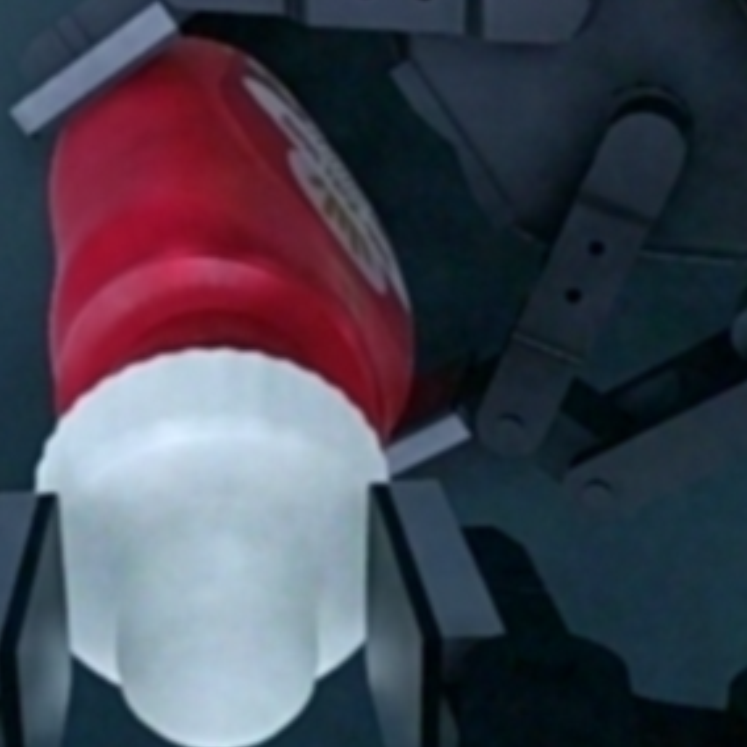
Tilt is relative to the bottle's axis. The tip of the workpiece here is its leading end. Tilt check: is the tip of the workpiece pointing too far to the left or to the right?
left

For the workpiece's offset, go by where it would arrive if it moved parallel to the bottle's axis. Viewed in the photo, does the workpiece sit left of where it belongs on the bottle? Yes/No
No

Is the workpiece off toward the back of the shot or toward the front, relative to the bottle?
Toward the front

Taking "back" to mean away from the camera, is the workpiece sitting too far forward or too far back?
too far forward

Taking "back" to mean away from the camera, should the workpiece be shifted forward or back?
back

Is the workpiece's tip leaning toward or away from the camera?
It's leaning toward the camera.
